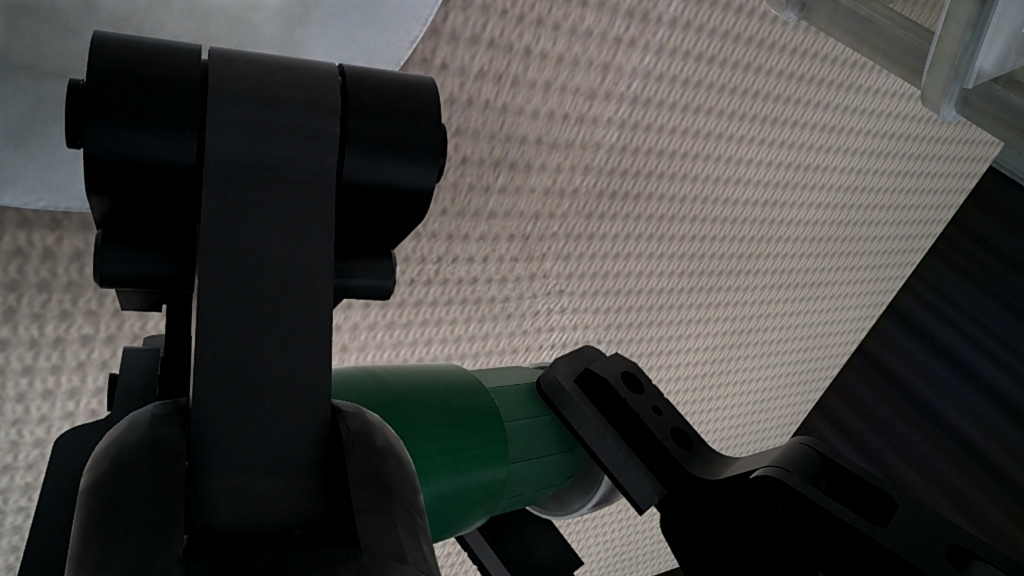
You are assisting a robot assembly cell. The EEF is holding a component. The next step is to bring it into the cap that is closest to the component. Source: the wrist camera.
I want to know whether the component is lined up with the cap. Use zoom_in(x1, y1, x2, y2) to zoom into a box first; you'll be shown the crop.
zoom_in(320, 260, 630, 570)
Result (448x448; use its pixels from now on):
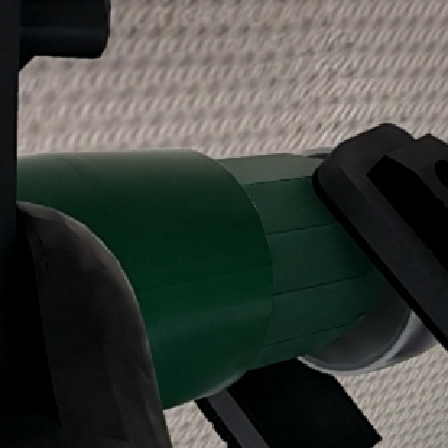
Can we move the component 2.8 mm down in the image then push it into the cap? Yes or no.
Yes. It's already straight, so go ahead.
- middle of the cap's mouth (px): [329, 261]
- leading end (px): [319, 246]
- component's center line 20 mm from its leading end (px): [237, 261]
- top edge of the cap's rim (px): [309, 161]
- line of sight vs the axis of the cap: 41°
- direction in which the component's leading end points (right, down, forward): [0.67, 0.00, 0.74]
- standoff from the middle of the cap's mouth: 1.7 mm
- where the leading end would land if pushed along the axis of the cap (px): [326, 244]
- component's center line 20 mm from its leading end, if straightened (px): [236, 261]
